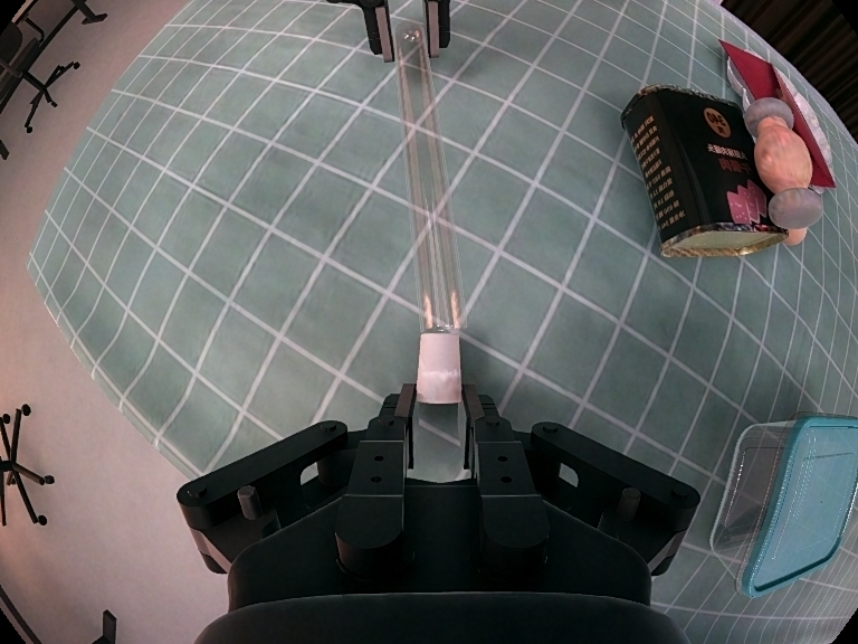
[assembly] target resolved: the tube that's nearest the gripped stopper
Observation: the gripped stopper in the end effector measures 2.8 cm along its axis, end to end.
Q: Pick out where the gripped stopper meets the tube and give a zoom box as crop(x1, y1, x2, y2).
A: crop(370, 290, 500, 420)
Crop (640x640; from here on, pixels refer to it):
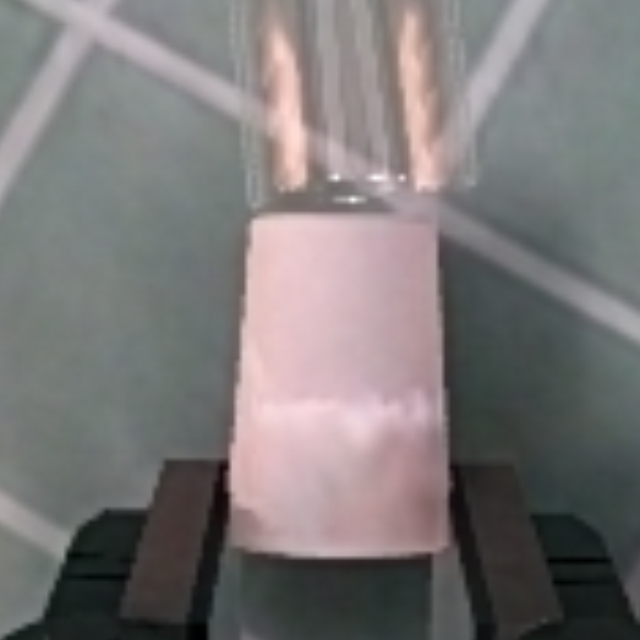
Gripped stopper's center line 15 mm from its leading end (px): (341, 392)
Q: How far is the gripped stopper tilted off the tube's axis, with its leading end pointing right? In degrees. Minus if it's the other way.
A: 7
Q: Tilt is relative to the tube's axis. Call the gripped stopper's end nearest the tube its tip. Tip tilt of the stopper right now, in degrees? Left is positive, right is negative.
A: -7°
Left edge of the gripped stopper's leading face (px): (250, 216)
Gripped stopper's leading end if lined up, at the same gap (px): (366, 215)
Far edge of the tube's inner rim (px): (364, 203)
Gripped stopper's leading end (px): (343, 218)
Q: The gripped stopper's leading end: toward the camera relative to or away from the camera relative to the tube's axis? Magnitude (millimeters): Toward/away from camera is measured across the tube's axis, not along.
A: Can't tell exactly from this view: somewhere between 3 mm toward and 19 mm away. A closer look or another angle would help.
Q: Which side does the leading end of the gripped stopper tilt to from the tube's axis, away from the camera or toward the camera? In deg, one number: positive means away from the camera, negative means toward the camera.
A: -1
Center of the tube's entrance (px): (363, 194)
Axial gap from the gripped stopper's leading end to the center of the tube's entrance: 2 mm
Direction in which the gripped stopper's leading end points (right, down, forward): [0.02, -1.00, 0.09]
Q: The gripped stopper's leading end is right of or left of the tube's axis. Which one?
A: Left
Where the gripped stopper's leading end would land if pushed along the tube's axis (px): (341, 197)
